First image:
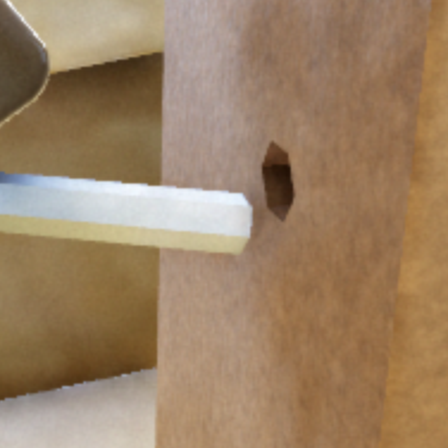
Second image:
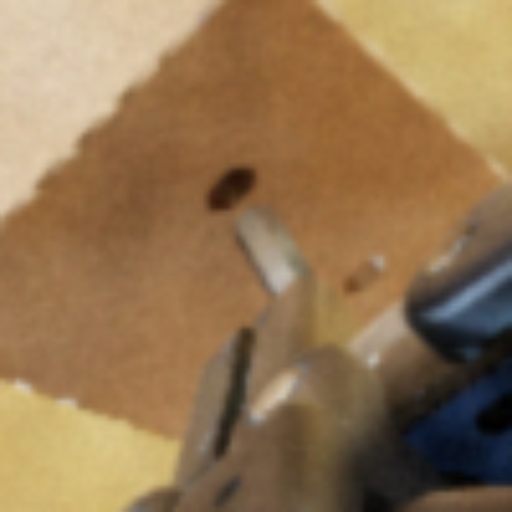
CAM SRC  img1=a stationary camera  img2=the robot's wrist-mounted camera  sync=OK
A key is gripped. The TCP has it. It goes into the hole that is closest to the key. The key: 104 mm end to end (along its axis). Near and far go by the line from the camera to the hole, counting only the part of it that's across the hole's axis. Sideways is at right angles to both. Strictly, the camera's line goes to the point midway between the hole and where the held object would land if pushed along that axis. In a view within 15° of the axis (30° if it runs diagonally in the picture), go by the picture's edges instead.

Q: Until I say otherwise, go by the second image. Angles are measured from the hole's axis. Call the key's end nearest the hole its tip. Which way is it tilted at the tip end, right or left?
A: right
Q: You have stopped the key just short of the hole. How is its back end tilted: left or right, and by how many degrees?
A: Left, 8°
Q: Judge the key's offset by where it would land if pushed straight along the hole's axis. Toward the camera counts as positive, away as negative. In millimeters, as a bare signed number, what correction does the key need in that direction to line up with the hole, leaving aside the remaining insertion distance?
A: 4
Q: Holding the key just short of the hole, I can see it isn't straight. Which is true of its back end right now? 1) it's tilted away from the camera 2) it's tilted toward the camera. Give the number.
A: 2
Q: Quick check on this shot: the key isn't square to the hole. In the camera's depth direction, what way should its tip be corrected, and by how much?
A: Toward the camera, 8°
